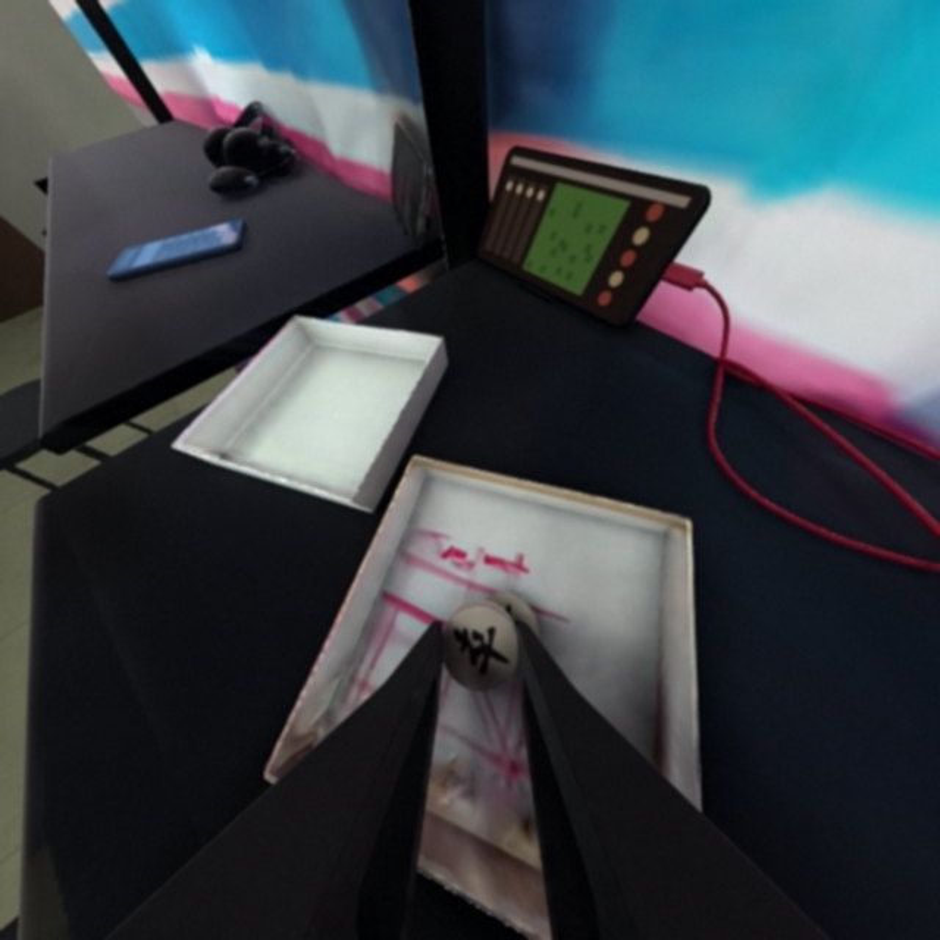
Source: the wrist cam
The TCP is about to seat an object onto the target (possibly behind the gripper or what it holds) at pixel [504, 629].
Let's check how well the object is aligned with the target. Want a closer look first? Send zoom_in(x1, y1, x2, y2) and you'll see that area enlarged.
zoom_in(360, 520, 540, 700)
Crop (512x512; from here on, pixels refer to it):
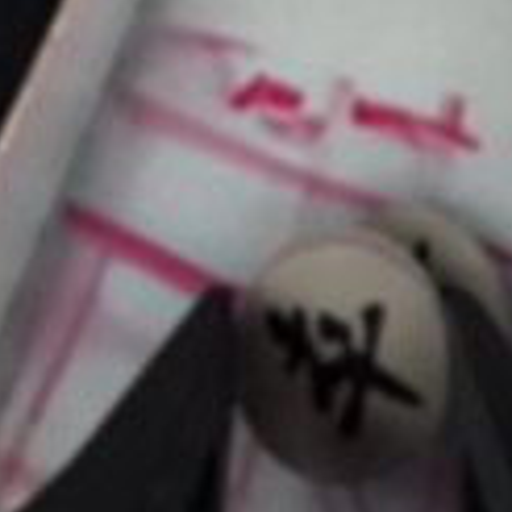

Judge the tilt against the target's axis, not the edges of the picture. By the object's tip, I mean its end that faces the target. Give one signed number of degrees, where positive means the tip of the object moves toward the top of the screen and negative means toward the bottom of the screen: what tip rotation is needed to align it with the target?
-18

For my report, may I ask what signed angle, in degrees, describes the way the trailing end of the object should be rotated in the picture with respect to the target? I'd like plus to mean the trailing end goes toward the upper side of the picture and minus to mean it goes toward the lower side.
+18°

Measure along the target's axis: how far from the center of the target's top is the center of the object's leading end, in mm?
Hard to tell from nearly end-on: roughly 1 to 15 mm. A side view would help.
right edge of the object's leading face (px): (443, 328)
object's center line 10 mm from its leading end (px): (340, 362)
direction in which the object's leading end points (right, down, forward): [0.04, 0.19, 0.98]
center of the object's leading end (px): (341, 330)

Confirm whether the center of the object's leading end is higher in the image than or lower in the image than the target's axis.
lower
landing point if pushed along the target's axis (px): (344, 330)

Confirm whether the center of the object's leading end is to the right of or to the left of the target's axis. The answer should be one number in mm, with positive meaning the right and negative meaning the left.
-8.8

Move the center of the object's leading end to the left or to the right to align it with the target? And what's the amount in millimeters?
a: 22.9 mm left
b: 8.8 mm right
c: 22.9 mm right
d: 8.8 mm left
b
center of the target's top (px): (409, 311)
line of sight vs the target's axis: 0 degrees
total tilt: 19 degrees
